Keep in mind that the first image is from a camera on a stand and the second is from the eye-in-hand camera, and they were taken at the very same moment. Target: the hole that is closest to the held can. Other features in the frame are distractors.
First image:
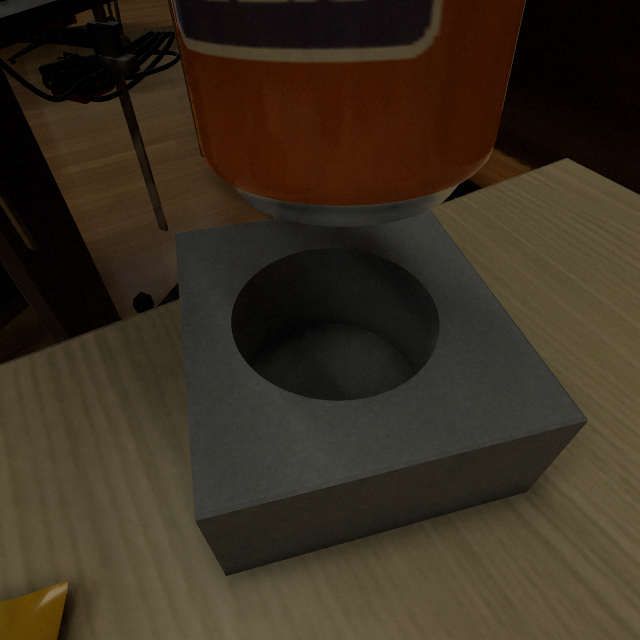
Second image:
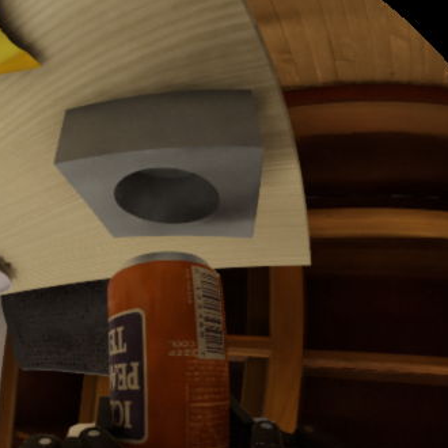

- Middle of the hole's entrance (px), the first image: (335, 312)
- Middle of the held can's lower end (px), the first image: (345, 176)
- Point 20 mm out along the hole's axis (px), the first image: (337, 257)
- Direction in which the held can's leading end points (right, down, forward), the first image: [0.03, 0.77, 0.64]
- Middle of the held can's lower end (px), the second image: (163, 269)
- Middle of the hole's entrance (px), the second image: (166, 199)
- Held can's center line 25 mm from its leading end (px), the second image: (166, 316)
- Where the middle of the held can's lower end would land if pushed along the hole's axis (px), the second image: (166, 200)
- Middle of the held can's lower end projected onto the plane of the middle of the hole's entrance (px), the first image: (338, 312)
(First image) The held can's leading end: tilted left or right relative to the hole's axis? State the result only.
Right
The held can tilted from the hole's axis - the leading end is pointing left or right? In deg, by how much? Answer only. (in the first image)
2° right
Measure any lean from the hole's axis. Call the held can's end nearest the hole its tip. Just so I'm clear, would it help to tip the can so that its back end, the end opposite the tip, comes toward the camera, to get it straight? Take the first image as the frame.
Yes
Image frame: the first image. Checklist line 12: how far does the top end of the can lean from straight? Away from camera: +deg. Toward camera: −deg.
7°
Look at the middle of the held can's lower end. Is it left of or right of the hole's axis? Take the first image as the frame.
Right
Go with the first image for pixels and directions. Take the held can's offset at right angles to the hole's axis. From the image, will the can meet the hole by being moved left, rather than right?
Yes
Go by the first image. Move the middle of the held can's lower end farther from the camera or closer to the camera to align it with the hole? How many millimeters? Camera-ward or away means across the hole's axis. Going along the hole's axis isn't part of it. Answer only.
0.0 mm
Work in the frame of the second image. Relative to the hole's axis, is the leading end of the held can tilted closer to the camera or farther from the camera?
Farther
